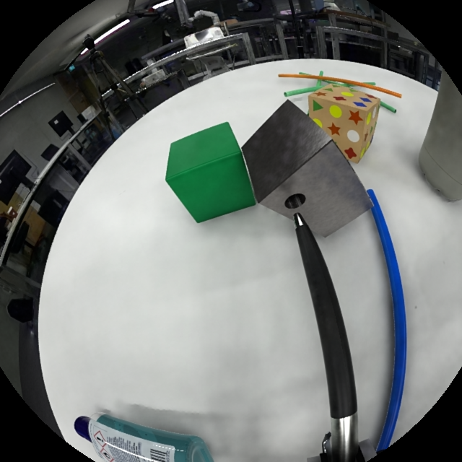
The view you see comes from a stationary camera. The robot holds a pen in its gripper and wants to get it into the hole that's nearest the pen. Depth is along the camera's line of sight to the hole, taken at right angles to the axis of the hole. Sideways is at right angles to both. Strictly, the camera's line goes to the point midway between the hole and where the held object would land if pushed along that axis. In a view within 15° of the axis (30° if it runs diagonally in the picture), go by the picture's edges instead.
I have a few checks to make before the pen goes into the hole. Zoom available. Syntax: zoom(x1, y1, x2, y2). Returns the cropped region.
zoom(220, 170, 340, 290)
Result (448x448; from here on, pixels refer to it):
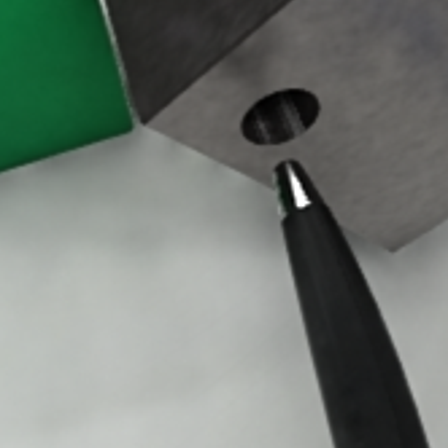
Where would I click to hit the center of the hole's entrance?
(281, 118)
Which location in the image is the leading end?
(285, 166)
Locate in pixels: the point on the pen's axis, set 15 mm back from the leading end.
(329, 284)
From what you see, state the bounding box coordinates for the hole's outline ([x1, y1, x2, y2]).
[241, 88, 320, 145]
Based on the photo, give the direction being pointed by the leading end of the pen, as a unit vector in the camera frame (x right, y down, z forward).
[-0.11, -0.82, 0.56]
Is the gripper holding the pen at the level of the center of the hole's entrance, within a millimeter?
No
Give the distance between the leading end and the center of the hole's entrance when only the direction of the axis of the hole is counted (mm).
6.8
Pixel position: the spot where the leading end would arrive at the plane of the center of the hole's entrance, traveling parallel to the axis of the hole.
(266, 120)
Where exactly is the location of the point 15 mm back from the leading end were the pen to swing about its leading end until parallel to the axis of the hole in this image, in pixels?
(330, 284)
